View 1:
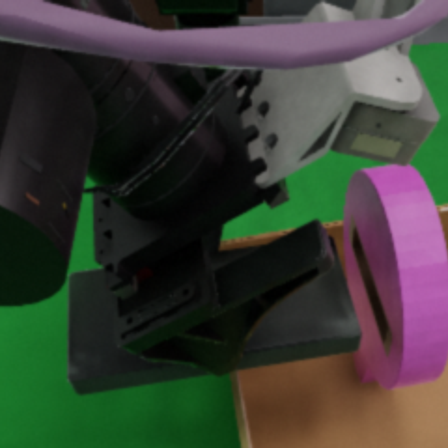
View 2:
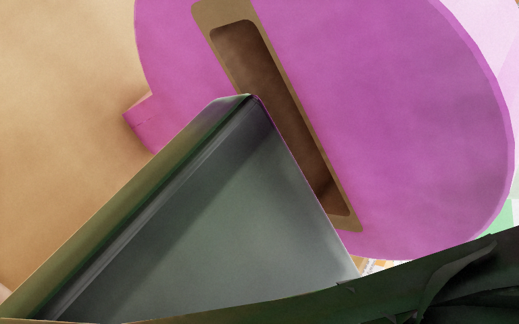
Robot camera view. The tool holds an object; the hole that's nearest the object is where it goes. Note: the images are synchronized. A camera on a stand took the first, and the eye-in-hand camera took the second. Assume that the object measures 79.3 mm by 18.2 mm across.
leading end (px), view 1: (346, 290)
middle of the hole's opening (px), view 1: (368, 282)
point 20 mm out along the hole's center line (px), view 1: (337, 287)
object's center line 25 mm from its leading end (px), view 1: (305, 296)
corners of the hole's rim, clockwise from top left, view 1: (354, 223), (388, 326), (384, 345), (352, 245)
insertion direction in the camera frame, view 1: [0.98, -0.17, 0.07]
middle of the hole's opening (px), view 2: (286, 132)
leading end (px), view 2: (298, 194)
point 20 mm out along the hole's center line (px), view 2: (254, 173)
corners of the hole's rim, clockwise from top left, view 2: (205, 30), (251, 16), (352, 217), (309, 211)
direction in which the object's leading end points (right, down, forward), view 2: [0.55, -0.66, 0.52]
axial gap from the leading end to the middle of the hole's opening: 17.4 mm
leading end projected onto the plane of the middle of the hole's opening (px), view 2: (323, 158)
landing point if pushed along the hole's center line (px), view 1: (375, 285)
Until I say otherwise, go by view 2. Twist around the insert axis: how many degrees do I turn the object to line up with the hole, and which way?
2°, clockwise
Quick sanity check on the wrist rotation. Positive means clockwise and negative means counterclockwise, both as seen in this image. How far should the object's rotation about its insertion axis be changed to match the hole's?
2°
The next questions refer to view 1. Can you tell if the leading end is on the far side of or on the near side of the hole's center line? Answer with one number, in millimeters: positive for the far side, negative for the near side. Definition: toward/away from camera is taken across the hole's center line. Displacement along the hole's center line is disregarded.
-15.0
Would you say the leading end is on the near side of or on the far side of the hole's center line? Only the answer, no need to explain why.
near side
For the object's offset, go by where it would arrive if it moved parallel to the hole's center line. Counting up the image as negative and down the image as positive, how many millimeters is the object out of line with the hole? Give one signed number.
+2.5 mm
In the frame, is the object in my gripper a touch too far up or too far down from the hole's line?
down
